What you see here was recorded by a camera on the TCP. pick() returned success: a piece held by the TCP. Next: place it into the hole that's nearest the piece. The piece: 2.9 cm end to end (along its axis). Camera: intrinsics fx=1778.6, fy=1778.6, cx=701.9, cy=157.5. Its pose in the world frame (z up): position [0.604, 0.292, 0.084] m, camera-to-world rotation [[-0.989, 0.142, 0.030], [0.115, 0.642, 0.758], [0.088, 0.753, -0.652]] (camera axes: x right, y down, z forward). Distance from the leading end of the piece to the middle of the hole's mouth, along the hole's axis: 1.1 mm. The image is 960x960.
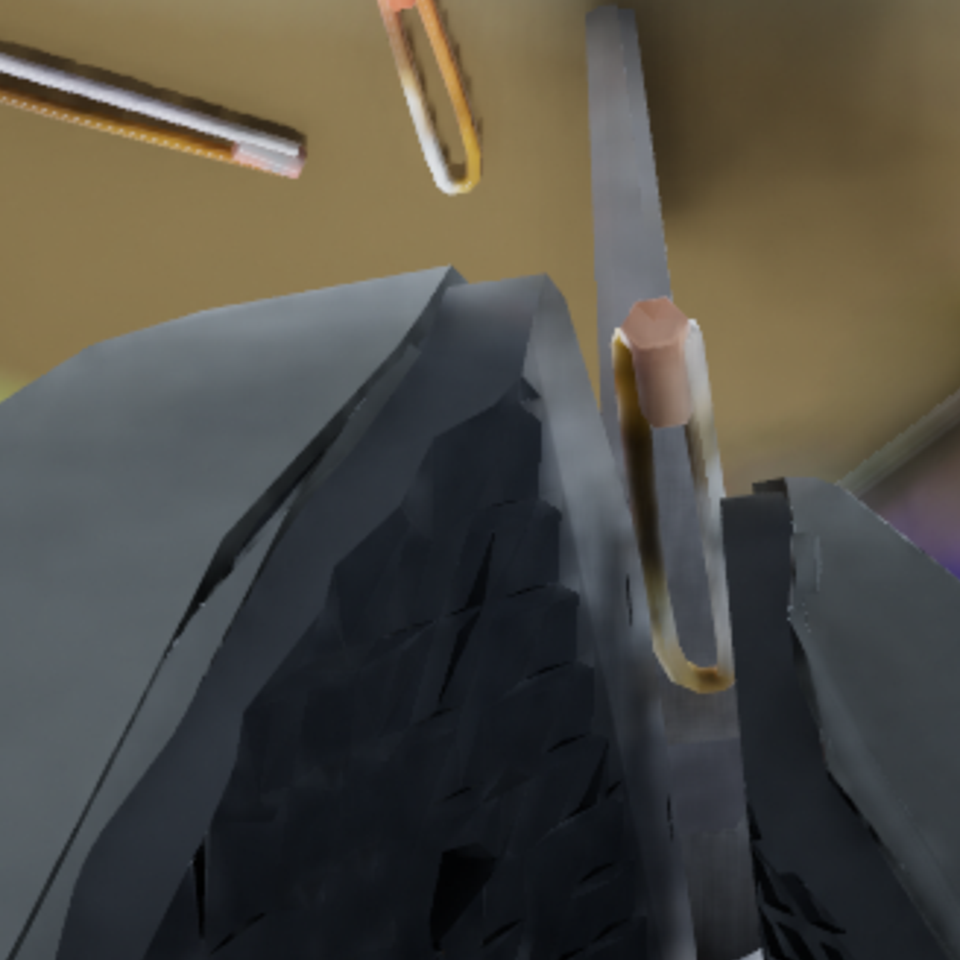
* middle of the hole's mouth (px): (675, 788)
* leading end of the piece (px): (707, 687)
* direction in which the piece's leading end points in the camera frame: [0.06, 0.65, 0.76]
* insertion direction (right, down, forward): [0.05, 0.65, 0.76]
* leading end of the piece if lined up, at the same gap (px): (674, 779)
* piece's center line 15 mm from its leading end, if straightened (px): (688, 527)
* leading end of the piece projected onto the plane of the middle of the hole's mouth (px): (708, 696)
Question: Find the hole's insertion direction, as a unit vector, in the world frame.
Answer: [0.06, 1.00, 0.00]
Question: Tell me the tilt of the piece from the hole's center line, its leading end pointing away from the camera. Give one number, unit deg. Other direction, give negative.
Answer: 0
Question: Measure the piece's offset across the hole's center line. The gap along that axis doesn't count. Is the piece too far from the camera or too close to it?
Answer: Too far from the camera, by 4 mm.
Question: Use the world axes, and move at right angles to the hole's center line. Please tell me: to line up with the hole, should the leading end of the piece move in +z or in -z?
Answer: +z
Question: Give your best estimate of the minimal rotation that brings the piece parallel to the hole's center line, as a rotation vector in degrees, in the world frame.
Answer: [0, 0, -1]
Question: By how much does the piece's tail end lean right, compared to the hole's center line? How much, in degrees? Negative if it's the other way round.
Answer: 0
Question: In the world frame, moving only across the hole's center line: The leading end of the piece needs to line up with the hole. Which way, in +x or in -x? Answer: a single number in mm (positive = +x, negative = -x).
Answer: +2
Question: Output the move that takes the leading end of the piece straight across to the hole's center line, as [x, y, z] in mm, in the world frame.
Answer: [1.9, -0.1, 4.2]
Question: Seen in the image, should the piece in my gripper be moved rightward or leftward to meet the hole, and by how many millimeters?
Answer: Leftward, 2 mm
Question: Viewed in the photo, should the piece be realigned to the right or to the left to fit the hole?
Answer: Left
